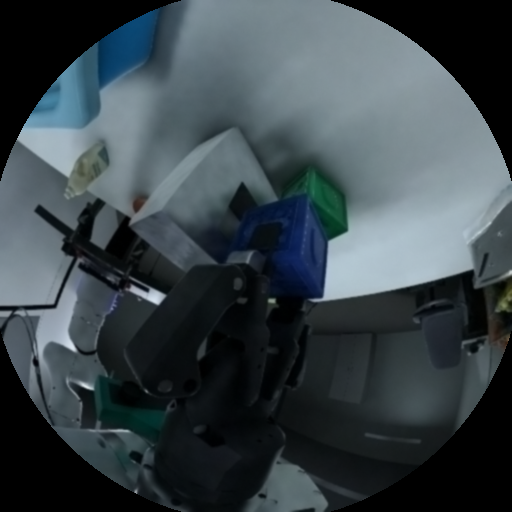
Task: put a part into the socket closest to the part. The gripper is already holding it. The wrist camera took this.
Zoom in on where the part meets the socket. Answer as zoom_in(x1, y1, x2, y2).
zoom_in(170, 180, 400, 410)
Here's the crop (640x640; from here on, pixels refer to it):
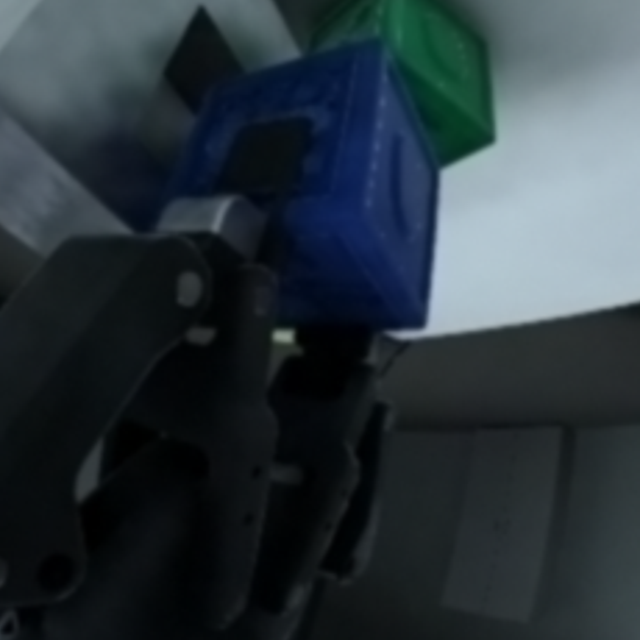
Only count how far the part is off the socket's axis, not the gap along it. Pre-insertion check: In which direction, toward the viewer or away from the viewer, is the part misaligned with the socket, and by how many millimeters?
Toward the viewer, 7 mm
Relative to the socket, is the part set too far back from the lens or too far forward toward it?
Too far forward toward the lens, 7 mm.
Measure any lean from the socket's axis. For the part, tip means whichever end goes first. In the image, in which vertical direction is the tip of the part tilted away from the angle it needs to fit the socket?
Down
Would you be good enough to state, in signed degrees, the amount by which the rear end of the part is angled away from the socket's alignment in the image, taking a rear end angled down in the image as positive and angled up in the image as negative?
-4°
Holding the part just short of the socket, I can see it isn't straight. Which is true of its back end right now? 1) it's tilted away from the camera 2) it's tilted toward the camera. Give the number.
2
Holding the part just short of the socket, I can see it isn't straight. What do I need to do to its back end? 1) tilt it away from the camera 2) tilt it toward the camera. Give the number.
1
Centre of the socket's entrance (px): (217, 123)
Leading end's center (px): (232, 210)
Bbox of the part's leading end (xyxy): [141, 83, 293, 331]
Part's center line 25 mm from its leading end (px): (308, 202)
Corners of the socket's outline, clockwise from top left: (201, 1), (273, 118), (233, 245), (132, 131)
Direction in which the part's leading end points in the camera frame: [-0.81, 0.09, 0.58]
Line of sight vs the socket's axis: 57°
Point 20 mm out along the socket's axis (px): (274, 115)
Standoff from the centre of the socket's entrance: 0.007 m
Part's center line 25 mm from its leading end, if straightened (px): (312, 208)
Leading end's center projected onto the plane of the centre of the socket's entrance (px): (213, 211)
